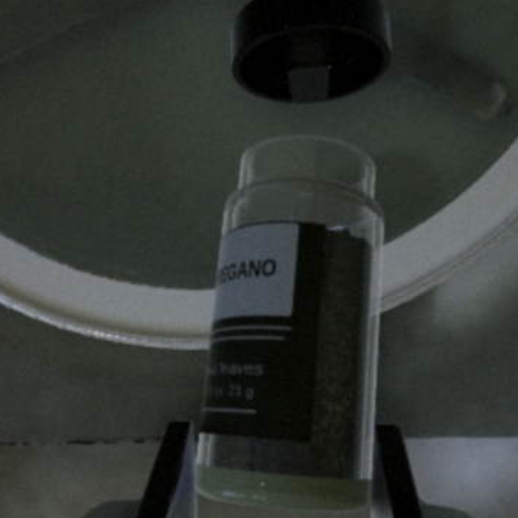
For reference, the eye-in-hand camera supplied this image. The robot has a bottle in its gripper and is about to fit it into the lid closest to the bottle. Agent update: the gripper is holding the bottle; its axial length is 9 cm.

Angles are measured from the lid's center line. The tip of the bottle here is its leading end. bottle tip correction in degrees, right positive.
-7
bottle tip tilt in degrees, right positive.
7
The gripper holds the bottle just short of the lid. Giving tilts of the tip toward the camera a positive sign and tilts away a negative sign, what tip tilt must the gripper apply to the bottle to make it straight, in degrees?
+7°
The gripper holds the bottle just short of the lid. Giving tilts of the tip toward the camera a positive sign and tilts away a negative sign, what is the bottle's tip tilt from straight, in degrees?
-7°
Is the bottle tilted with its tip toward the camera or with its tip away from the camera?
It's tilted 7° with its tip away from the camera.
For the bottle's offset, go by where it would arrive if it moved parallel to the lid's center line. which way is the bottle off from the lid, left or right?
left
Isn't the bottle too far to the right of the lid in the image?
No
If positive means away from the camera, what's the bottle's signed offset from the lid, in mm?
+2.1 mm
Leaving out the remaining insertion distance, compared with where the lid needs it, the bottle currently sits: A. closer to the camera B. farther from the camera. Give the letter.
B
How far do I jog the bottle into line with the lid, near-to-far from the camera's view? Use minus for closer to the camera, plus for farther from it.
-2.1 mm
